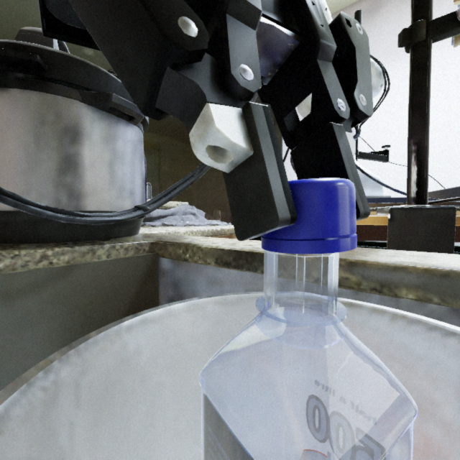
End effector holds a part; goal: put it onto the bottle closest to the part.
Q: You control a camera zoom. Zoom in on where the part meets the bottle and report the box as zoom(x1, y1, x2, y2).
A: zoom(230, 150, 390, 310)
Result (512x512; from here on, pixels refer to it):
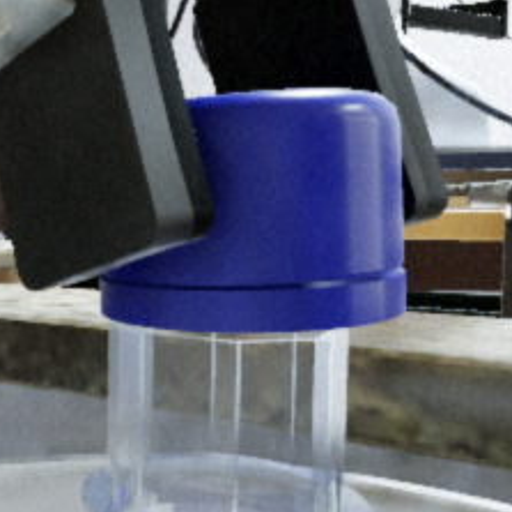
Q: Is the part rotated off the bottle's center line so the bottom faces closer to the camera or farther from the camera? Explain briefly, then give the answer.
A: Bottom at (244, 306)
20 mm back along its center line: (238, 123)
If it were straight, that would be at (247, 123)
The difference has a component of 0.9 px closer to the camera
At about 1.05 px/mm, that's 0.9 / 1.05 = 0.9 mm
Its top leans asin(0.9 / 20) = 3° that way, so its bottom points farther from the camera
Answer: Farther
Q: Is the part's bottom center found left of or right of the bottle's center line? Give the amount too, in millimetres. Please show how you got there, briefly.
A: Bottom at (244, 306), bottle at (225, 323)
Gap along the axis ≈ 2.2 mm
Pushed straight on, it lands at (244, 326)
Its miss has a component of 19.1 px right
Scale that way ≈ 9.3 px/mm
Offset = 19.1 / 9.3 = 2.1 mm
Answer: 2.1 mm right
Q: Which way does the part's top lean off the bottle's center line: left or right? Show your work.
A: Bottom at (244, 306)
20 mm back along its center line: (238, 123)
If it were straight, that would be at (247, 123)
The difference has a component of 8.6 px left
At about 9.64 px/mm, that's 8.6 / 9.64 = 0.9 mm
Its top leans asin(0.9 / 20) = 3° that way, so its bottom points right
Answer: Left
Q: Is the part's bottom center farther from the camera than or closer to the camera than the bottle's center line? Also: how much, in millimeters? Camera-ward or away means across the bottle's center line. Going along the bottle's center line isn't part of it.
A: 2.2 mm closer
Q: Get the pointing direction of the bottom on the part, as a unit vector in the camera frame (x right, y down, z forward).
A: [0.06, 1.00, 0.08]
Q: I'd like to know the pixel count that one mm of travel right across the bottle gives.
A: 9.1
